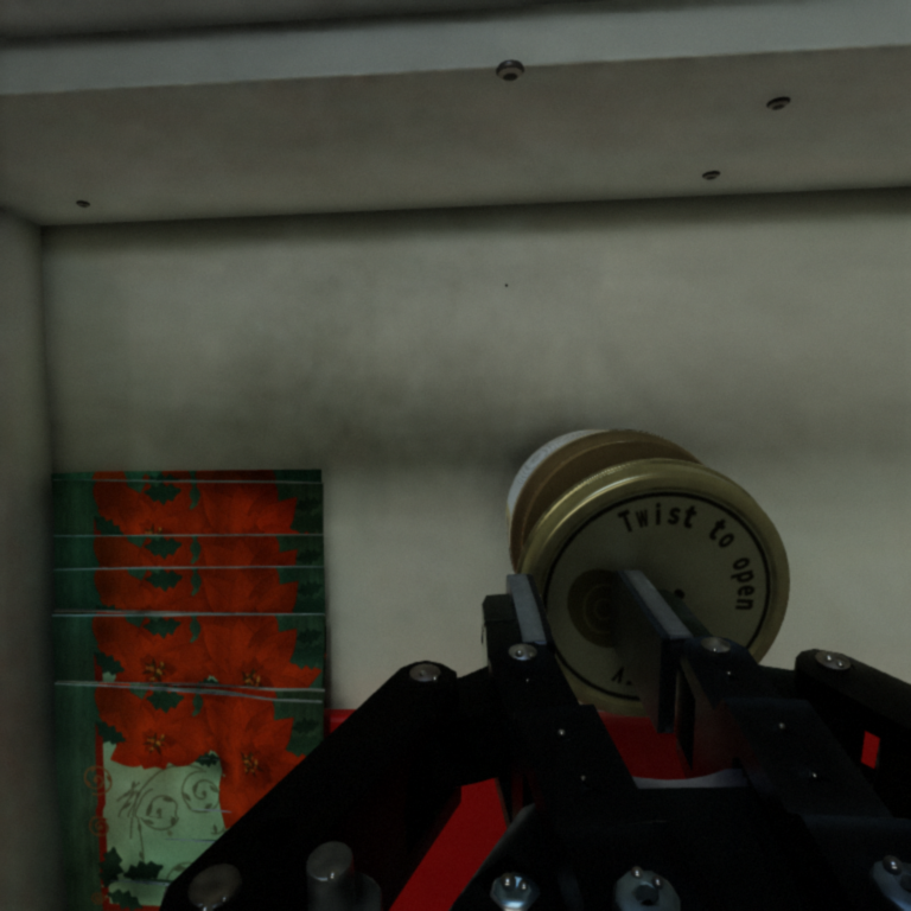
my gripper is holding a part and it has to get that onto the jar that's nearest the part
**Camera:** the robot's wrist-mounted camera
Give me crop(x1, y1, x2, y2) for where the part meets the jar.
crop(420, 330, 880, 790)
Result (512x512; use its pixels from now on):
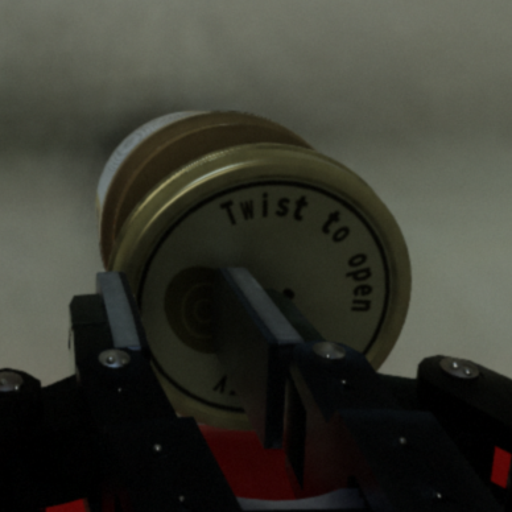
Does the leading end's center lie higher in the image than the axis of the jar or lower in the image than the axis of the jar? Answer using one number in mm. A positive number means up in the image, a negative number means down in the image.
-6
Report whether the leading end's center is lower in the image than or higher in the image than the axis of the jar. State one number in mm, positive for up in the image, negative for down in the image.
-6
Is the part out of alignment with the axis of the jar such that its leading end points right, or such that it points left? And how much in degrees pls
5° left
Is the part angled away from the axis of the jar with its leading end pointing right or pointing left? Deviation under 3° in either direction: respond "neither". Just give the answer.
Left
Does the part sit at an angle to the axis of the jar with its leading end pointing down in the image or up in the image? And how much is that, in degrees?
12° up
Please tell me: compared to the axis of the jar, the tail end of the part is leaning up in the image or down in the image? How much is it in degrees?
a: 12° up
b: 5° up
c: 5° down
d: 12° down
d
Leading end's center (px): (251, 285)
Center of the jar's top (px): (236, 245)
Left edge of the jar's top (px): (113, 244)
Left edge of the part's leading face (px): (104, 289)
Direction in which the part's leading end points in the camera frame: [-0.04, -0.25, 0.97]
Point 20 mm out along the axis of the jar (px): (254, 261)
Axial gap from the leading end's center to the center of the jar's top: 18 mm
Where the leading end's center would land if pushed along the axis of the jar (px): (235, 269)
